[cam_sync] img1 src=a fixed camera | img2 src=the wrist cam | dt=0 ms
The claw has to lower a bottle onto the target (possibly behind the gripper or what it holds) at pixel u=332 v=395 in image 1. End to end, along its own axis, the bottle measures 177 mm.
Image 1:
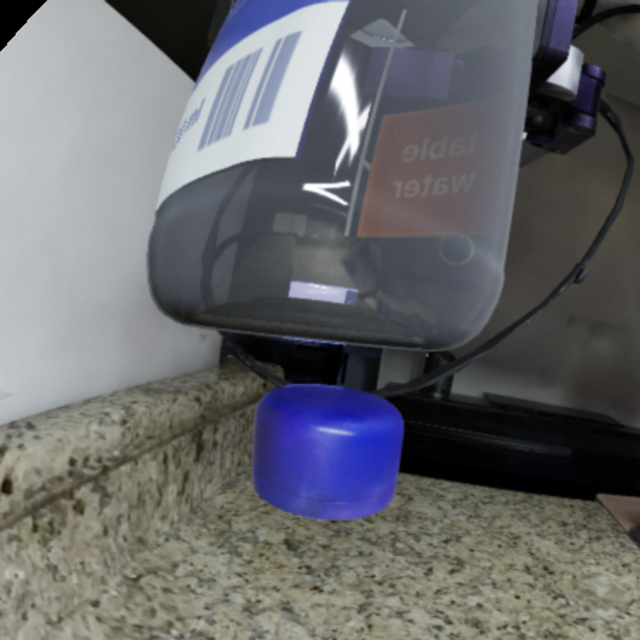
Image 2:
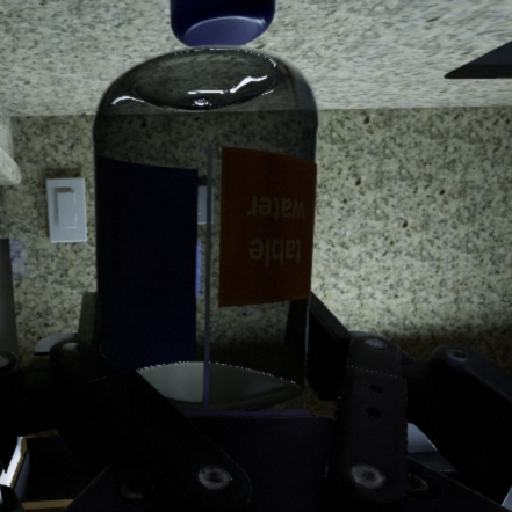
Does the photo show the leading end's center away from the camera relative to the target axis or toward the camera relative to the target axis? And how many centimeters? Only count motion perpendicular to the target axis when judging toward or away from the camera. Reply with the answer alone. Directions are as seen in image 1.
toward, 0.16 cm
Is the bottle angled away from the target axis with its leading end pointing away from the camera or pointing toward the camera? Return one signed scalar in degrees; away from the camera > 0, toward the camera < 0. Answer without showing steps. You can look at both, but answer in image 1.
-1.1
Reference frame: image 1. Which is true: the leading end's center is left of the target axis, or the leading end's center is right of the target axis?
left
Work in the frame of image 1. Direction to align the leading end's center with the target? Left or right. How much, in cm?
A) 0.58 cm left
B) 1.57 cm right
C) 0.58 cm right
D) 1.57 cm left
C
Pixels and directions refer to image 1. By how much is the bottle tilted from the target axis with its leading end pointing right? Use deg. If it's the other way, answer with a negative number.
1.3
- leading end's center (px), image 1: (311, 333)
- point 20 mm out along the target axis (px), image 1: (347, 295)
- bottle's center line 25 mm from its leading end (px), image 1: (331, 206)
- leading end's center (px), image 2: (202, 81)
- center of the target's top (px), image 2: (221, 35)
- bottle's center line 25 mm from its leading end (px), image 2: (201, 164)
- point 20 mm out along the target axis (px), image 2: (221, 106)
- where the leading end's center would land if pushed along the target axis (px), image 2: (202, 39)
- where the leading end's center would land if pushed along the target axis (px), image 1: (303, 393)
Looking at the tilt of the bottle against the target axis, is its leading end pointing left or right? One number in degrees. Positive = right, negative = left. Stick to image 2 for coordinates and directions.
1.3
